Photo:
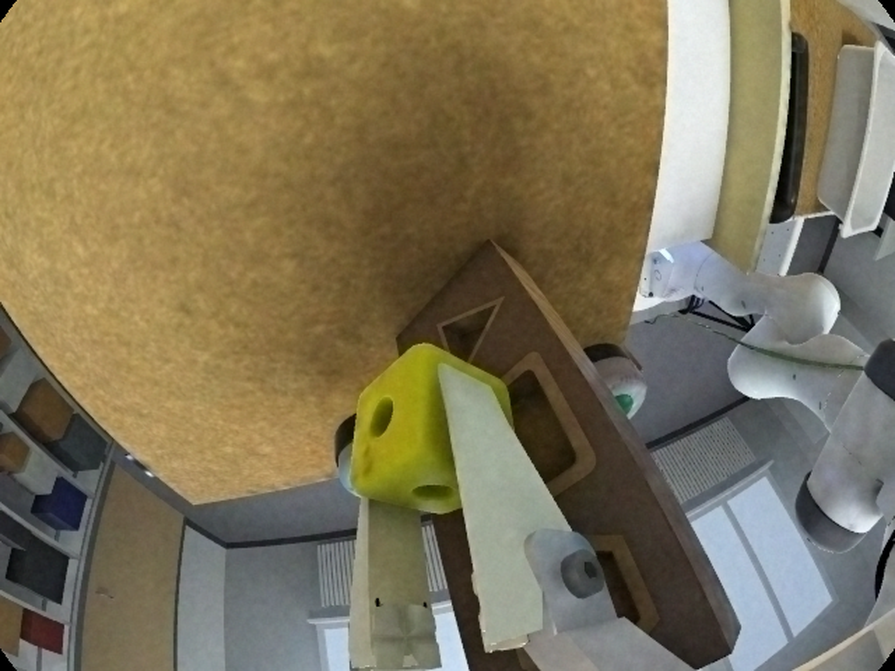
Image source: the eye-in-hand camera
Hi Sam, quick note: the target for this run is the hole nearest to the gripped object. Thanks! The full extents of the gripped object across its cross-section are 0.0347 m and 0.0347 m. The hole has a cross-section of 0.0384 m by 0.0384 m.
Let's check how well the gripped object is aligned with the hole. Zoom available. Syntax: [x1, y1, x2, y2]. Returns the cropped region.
[300, 310, 610, 620]
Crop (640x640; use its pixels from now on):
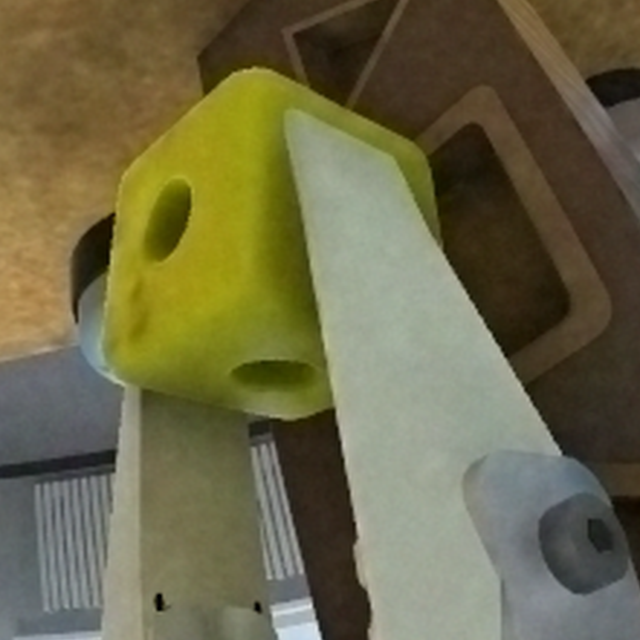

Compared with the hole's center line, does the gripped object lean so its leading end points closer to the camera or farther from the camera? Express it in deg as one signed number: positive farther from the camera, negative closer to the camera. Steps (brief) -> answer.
If it were straight, the gripped object would be seen about 45° from end-on
It's seen about 50° from end-on
Its back end leans 50 - 45 = 5° farther from the camera, so its leading end points closer to the camera
=> -5

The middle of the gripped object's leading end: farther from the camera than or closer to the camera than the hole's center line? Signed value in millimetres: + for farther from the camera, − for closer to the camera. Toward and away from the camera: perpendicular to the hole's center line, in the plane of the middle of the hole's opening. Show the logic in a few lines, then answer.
Leading end at x=364, y=290, hole at x=428, y=276
Gap along the axis ≈ 8.3 mm
Pushed straight in, it lands at x=399, y=301
Its miss has a component of 19.4 px farther from the camera
Scale that way ≈ 4.76 px/mm
Offset = 19.4 / 4.76 = 4.1 mm
=> +4.1

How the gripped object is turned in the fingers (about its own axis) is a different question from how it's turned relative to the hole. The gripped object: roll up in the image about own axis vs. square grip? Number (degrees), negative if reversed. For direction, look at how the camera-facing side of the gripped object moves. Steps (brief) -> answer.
Across its leading end, its midline runs from x=356, y=197 to x=372, y=396
Square in the fingers, that would run from x=343, y=207 to x=389, y=388
So it's rolled about 11° down in the image
=> -11

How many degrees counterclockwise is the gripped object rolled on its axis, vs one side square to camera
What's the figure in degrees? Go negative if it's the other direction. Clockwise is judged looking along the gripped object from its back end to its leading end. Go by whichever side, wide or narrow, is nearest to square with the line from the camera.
+34

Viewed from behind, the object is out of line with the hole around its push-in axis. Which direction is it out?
Clockwise

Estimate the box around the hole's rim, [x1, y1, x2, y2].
[317, 114, 577, 440]

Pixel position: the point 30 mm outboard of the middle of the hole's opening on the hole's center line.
x=285, y=224

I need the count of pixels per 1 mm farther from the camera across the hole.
4.9

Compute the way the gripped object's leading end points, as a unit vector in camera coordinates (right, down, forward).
[0.77, 0.42, 0.48]

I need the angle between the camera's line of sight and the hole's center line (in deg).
41

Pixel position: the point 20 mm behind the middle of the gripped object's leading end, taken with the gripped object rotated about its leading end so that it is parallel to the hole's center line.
x=264, y=258
